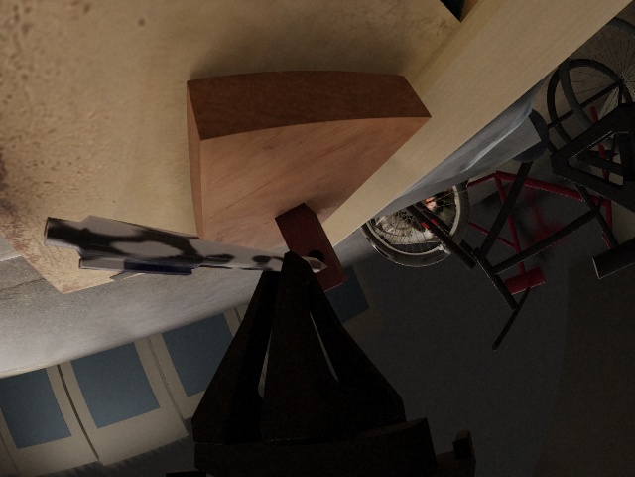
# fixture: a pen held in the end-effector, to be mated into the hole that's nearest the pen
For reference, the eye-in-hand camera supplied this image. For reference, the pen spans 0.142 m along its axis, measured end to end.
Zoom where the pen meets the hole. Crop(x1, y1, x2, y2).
crop(280, 230, 380, 330)
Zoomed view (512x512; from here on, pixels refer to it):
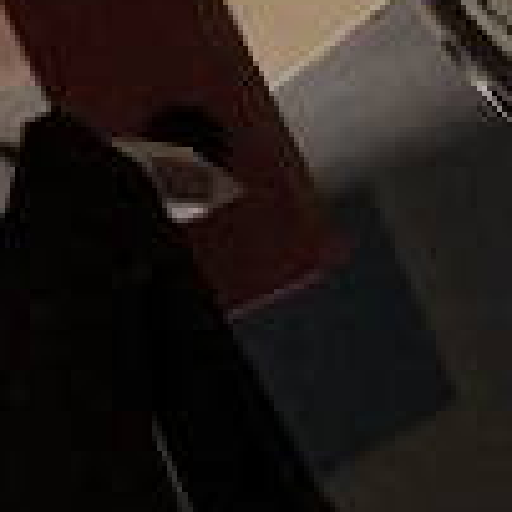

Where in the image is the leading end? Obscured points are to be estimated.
[240, 190]

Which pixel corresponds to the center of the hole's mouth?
[182, 148]

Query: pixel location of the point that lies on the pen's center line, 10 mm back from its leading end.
[203, 187]

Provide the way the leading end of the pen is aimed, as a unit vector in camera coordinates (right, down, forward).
[0.43, 0.13, 0.89]

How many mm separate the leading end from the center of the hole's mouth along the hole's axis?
Can't tell exactly when looking along the axis: probably 0 to 10 mm. A side view would help.

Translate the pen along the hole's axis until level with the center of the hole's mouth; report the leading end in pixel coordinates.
[243, 190]

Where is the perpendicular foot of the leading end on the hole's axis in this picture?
[177, 148]

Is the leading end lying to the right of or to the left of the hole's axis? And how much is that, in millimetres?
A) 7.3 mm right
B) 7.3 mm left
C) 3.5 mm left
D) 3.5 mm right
A

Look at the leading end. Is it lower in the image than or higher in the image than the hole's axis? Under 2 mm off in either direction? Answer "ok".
lower

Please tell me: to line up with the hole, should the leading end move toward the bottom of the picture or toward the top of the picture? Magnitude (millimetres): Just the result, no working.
up, 5.0 mm

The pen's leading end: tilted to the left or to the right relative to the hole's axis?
right

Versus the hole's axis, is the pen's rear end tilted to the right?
no
